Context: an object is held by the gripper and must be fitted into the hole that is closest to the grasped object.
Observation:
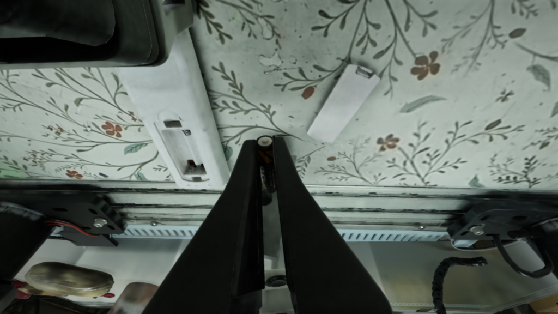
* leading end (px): (270,187)
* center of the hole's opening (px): (264,197)
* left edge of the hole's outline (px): (256,199)
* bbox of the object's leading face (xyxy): [263, 181, 278, 194]
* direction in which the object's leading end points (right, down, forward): [0.04, 0.67, 0.74]
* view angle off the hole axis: 23°
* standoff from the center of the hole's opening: 9.2 mm
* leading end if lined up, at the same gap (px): (263,192)
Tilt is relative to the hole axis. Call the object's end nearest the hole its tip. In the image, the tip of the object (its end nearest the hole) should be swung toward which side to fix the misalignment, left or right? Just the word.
right
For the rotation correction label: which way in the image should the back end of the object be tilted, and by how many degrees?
Left, 2°
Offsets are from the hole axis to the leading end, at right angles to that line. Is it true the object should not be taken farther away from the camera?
Yes
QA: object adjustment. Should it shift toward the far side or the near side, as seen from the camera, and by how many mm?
Near side, 2.4 mm
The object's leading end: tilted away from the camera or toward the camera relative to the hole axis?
toward
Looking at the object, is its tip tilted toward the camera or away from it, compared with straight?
toward
